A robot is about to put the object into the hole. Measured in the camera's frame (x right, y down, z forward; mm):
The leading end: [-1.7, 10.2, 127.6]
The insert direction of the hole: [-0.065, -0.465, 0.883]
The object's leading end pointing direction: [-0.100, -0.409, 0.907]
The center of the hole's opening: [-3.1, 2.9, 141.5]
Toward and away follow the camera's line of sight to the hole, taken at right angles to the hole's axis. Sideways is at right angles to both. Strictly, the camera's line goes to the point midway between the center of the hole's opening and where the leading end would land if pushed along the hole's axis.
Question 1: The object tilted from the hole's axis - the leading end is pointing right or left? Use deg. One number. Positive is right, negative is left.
-2
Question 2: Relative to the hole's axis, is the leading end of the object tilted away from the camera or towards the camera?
Away
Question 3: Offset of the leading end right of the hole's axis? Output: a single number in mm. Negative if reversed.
0
